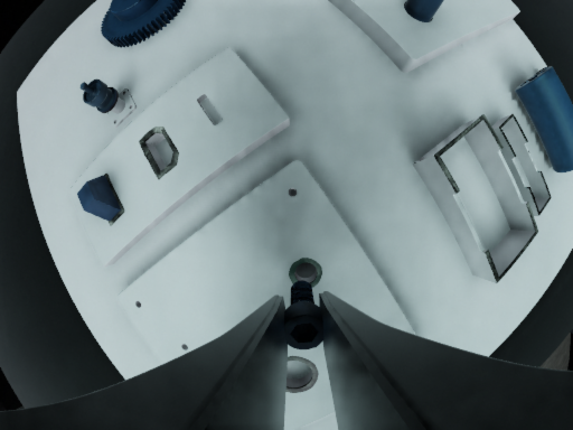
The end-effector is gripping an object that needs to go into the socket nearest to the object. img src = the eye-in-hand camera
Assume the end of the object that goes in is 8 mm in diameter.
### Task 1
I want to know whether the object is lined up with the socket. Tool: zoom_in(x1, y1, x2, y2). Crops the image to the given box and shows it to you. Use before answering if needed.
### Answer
zoom_in(230, 220, 350, 340)
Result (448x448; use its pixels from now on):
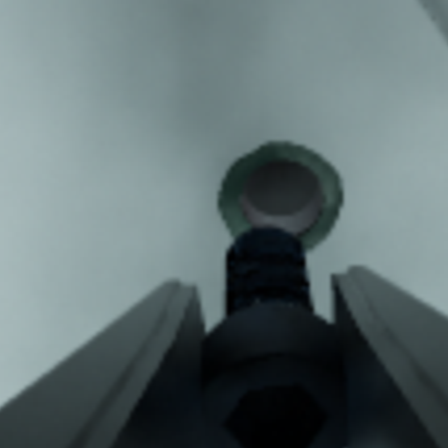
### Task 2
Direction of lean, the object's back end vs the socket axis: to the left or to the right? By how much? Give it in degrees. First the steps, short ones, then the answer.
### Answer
Leading end at [265, 259]
20 mm back along its center line: [272, 364]
If it were straight, that would be at [269, 329]
The difference has a component of 3.4 px to the right
At about 12.36 px/mm, that's 3.4 / 12.36 = 0.3 mm
Its back end leans asin(0.3 / 20) = 1° that way, so its leading end points to the left
=> right, 1°
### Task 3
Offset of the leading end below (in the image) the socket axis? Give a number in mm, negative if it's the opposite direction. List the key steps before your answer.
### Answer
Leading end at [265, 259], socket at [282, 199]
Gap along the axis ≈ 6.1 mm
Pushed straight in, it lands at [264, 243]
Its miss has a component of 43.4 px toward the bottom of the picture
Scale that way ≈ 8.91 px/mm
Offset = 43.4 / 8.91 = 4.9 mm
=> 4.9
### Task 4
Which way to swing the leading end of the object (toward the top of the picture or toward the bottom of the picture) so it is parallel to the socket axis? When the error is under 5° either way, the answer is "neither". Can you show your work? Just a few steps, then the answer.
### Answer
Leading end at [265, 259]
20 mm back along its center line: [272, 364]
If it were straight, that would be at [269, 329]
The difference has a component of 36.1 px toward the bottom of the picture
At about 11.07 px/mm, that's 36.1 / 11.07 = 3.3 mm
Its back end leans asin(3.3 / 20) = 9° that way, so its leading end points toward the top of the picture
=> down
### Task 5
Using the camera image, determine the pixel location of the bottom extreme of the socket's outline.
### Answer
[282, 239]
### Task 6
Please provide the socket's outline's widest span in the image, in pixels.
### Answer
84 px
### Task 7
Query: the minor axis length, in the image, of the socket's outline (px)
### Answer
80 px
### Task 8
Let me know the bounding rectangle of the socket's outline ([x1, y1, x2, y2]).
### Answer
[241, 159, 324, 239]
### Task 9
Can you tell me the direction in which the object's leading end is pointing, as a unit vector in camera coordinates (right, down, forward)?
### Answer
[0.03, -0.16, 0.99]
